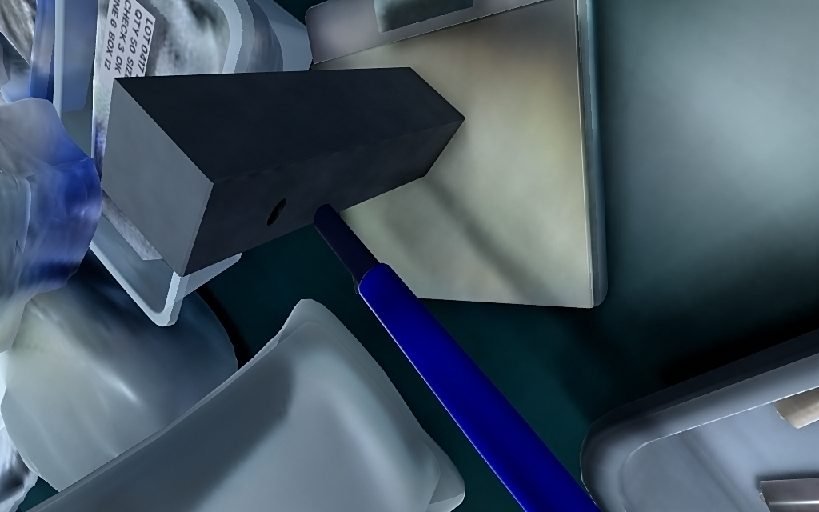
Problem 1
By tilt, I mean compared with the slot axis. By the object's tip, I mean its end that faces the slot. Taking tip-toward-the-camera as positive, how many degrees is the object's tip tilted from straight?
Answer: -6 degrees

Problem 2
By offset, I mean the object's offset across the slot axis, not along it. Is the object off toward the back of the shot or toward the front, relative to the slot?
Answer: Toward the front

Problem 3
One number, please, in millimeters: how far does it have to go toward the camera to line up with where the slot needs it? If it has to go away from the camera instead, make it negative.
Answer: -2 mm

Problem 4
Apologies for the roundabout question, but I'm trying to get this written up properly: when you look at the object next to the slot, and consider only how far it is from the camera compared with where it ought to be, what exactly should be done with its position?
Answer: Move it farther from the camera

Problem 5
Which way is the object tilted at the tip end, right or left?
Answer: Right

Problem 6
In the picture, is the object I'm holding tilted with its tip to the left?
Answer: No

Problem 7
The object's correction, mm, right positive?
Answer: -7 mm

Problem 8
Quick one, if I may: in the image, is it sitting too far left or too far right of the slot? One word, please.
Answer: right

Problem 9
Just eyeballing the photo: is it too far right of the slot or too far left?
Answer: It's too far right.
